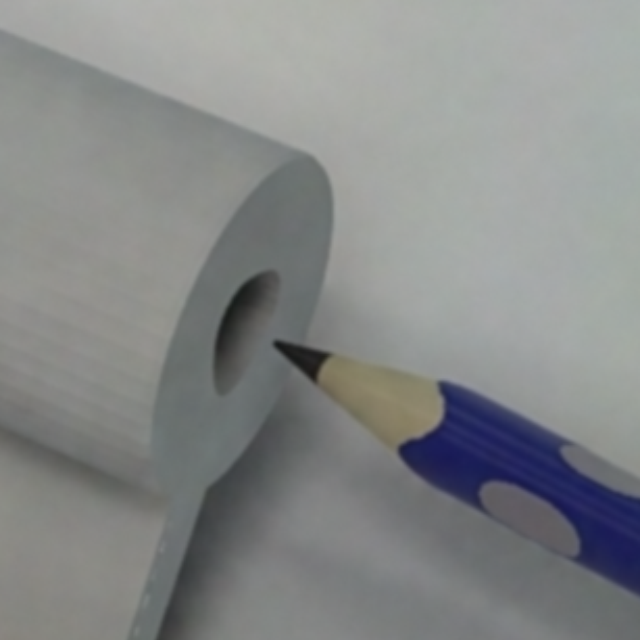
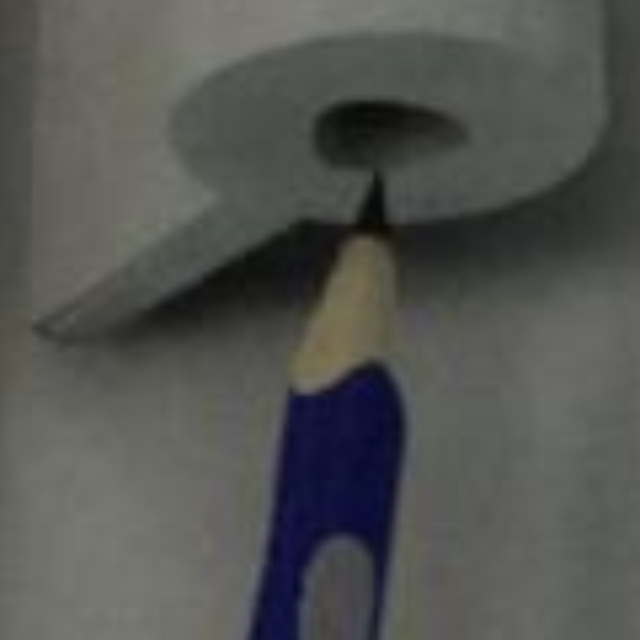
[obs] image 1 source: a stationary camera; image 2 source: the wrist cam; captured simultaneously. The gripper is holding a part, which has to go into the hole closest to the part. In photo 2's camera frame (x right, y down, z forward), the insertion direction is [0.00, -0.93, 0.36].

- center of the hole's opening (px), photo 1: [244, 329]
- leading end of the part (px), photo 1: [274, 342]
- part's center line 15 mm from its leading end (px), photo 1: [446, 433]
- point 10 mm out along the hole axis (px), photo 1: [368, 381]
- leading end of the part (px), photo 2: [379, 174]
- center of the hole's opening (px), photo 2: [384, 136]
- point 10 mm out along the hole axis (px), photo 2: [387, 291]
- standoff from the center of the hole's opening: 2.6 mm
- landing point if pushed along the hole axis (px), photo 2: [378, 133]
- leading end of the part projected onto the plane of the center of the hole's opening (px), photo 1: [241, 329]
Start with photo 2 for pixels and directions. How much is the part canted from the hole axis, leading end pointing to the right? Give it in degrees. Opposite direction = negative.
9
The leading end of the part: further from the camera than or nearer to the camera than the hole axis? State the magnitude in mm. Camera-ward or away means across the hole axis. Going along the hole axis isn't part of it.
nearer, 0.3 mm
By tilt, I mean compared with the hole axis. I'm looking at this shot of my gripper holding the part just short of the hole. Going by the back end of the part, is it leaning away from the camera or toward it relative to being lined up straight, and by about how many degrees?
Toward the camera, 4°
